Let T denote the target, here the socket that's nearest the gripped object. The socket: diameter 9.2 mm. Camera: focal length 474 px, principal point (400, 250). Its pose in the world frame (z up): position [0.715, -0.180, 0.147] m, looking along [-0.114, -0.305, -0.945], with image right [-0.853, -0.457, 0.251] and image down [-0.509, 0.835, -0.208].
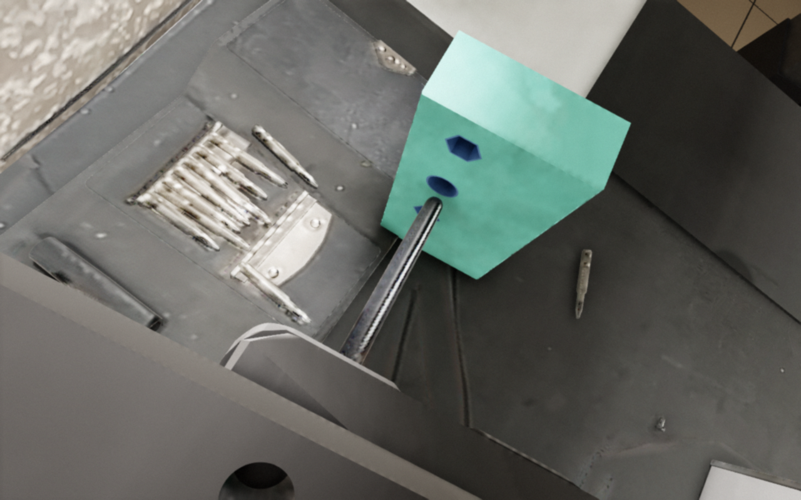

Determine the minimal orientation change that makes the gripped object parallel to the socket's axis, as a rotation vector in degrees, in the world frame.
[4, 0, 0]
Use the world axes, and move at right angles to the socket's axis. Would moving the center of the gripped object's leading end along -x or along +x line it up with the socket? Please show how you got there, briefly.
Move right ≈ -0.5 mm, along [-0.99, 0.00, 0.14]
Move to the far side ≈ -4.1 mm, along [-0.14, 0.00, -0.99]
x: -0.5 × -0.99 + -4.1 × -0.14 = 1.1 mm
Answer: +x
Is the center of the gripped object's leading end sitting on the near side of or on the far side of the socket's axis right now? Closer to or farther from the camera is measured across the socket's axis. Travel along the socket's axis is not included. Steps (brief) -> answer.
Leading end at (437, 198), socket at (442, 186)
Gap along the axis ≈ 1.8 mm
Pushed straight in, it lands at (440, 193)
Its miss has a component of 6.4 px to the far side
Scale that way ≈ 1.54 px/mm
Offset = 6.4 / 1.54 = 4.2 mm
Answer: Far side
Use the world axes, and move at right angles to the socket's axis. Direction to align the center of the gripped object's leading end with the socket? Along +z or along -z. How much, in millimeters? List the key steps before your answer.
Move right ≈ -0.5 mm, along [-0.99, 0.00, 0.14]
Move to the far side ≈ -4.1 mm, along [-0.14, 0.00, -0.99]
z: -0.5 × 0.14 + -4.1 × -0.99 = 4.0 mm
Answer: 4.0 mm +z
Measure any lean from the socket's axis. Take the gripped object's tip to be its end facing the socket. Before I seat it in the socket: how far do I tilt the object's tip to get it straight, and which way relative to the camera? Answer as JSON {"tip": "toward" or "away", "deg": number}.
{"tip": "away", "deg": 4}
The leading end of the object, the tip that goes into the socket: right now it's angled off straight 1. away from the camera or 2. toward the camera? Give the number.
2
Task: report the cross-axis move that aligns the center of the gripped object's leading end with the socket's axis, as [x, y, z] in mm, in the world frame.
[1.1, 0.0, 4.0]
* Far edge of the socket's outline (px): (438, 192)
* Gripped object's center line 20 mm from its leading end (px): (406, 255)
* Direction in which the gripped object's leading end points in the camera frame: [0.47, -0.85, 0.25]
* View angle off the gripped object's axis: 68°
